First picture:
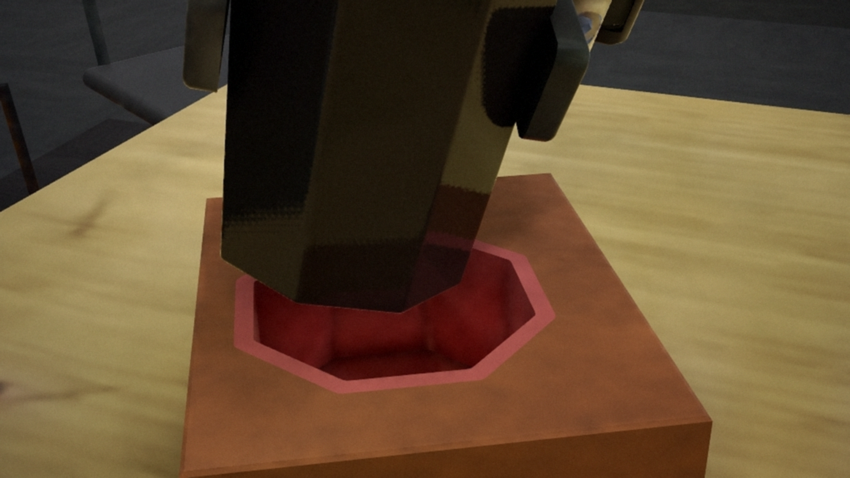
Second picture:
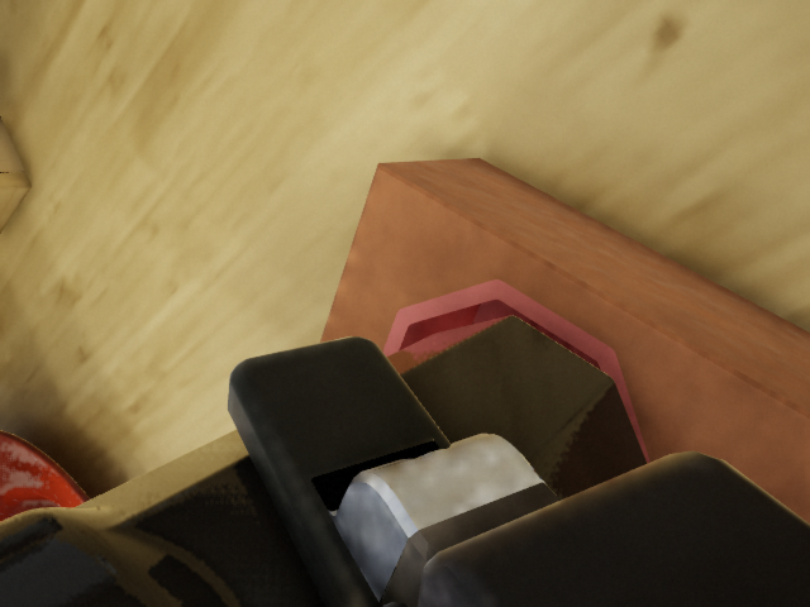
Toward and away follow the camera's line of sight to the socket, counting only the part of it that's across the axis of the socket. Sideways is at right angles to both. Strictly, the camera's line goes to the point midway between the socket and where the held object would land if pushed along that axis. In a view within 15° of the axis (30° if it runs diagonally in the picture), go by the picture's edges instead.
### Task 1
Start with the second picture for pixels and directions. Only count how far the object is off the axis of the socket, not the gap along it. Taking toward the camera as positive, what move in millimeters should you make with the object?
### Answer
-12 mm
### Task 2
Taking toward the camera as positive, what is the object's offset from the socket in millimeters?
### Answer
12 mm
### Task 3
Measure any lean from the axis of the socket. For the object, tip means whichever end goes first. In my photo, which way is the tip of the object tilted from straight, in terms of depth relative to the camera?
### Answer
Toward the camera
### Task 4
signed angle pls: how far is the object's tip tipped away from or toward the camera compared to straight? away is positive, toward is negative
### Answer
-11°
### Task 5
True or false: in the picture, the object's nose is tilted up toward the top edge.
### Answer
True
